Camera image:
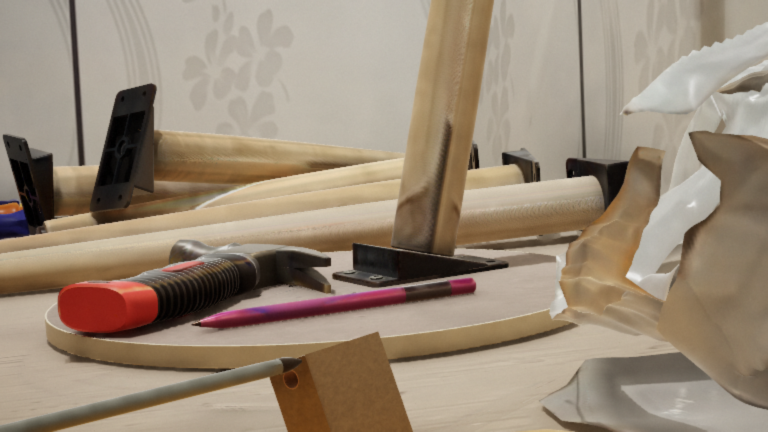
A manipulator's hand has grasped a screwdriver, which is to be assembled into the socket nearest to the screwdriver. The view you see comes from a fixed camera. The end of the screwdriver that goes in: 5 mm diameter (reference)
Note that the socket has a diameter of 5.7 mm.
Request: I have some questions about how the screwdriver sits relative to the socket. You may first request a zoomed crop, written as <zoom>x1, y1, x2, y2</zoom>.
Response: <zoom>220, 300, 340, 420</zoom>
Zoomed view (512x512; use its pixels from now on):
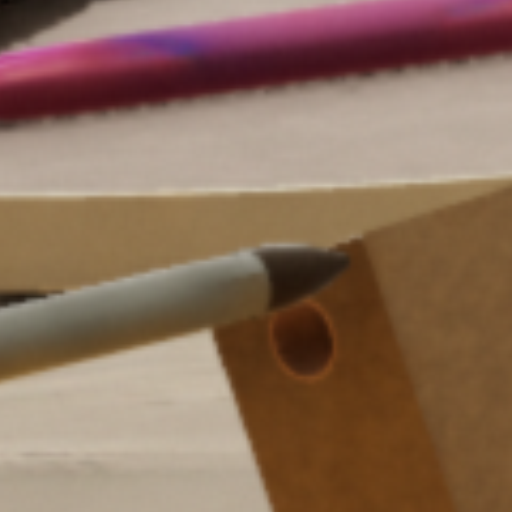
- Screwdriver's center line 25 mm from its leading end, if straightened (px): [122, 332]
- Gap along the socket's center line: 2.2 mm
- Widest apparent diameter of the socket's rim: 77 px
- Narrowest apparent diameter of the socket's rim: 57 px
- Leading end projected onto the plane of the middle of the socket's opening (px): [362, 254]
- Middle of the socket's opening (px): [302, 339]
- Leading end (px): [344, 260]
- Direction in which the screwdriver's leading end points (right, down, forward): [0.66, -0.10, 0.74]
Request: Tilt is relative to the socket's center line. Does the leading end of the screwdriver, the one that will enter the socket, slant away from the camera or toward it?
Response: toward
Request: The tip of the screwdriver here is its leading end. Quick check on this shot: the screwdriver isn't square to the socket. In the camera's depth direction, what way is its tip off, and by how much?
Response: Toward the camera, 5°
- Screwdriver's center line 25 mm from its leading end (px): [96, 322]
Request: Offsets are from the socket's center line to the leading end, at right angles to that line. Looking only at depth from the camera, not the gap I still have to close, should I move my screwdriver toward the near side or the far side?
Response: Toward the far side.
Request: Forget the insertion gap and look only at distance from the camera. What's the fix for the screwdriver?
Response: Move it away from the camera.
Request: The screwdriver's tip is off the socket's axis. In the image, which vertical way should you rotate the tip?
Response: Up
